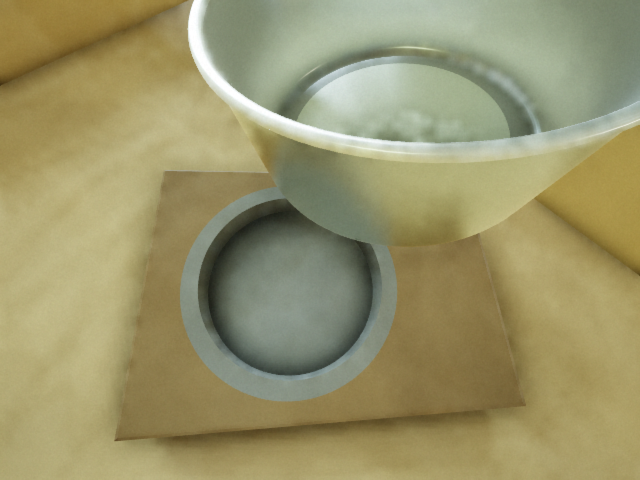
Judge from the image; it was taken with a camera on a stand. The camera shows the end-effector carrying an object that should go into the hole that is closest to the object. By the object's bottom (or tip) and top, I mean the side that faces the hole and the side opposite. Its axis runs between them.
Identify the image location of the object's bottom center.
(394, 132)

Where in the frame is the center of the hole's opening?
(293, 278)

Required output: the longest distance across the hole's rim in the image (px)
185 px

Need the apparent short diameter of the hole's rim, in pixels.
181 px

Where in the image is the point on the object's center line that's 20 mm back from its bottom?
(413, 18)

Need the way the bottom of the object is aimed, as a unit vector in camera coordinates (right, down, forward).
[0.12, 0.42, 0.90]

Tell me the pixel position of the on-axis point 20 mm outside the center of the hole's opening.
(293, 261)

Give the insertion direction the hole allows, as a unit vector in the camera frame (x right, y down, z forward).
[-0.10, 0.34, 0.93]

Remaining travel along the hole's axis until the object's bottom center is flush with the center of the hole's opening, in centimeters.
Unclear from nearly end-on: about 3.60 to 4.70 cm. A look from the side would help.

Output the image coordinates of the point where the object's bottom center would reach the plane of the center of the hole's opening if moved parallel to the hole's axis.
(352, 215)

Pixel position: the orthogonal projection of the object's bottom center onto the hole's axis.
(294, 230)

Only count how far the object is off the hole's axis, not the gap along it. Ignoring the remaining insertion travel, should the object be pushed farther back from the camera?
No.

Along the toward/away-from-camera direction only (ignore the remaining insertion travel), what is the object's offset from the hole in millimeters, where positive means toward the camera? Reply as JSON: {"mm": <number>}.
{"mm": -28.1}

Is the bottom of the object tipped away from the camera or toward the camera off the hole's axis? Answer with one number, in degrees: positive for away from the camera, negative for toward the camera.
-1

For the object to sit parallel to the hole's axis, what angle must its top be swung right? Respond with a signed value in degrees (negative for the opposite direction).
13

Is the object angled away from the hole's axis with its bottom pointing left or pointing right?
Right
